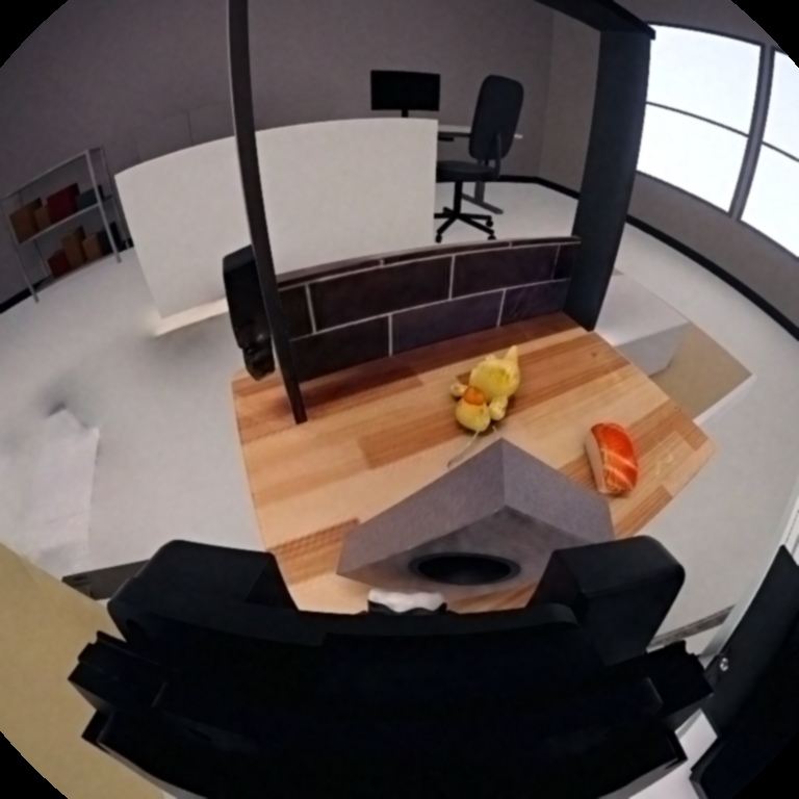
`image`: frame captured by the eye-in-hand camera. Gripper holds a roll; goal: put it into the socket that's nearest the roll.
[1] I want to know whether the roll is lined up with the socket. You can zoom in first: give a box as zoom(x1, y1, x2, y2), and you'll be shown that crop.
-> zoom(220, 430, 540, 750)
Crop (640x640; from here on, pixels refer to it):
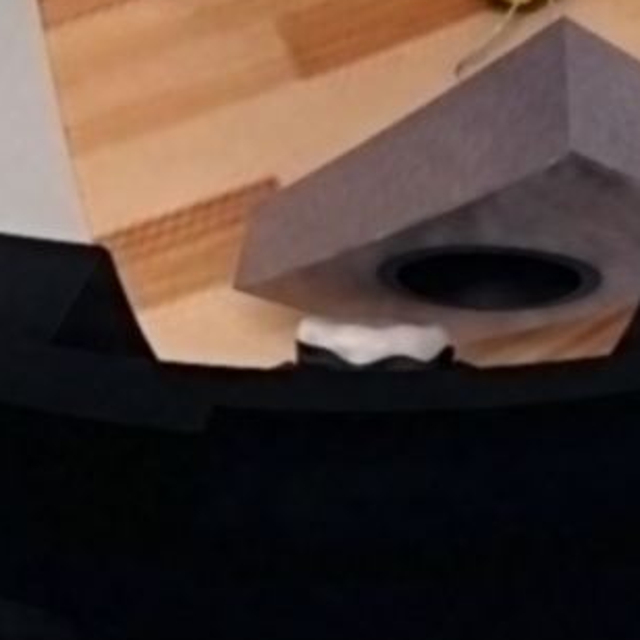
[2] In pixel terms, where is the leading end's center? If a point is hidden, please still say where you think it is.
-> (375, 318)
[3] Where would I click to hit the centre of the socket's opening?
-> (488, 282)
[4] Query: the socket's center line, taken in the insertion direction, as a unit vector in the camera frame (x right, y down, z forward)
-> [0.13, -0.71, 0.69]
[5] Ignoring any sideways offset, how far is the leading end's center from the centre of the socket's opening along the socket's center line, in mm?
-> 7 mm
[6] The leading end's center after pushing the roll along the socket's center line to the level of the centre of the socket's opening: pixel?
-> (379, 290)
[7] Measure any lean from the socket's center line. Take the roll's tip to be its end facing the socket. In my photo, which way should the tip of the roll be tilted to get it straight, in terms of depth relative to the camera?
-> Away from the camera
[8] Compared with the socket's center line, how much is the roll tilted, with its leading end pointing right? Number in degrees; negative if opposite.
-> -4
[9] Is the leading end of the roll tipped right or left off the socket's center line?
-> left
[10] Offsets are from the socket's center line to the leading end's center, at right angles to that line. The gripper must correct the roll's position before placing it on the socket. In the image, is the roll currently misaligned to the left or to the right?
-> To the left
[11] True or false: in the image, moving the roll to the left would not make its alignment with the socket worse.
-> False
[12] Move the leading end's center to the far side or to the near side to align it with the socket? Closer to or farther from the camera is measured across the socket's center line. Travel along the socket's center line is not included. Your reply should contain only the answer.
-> near side
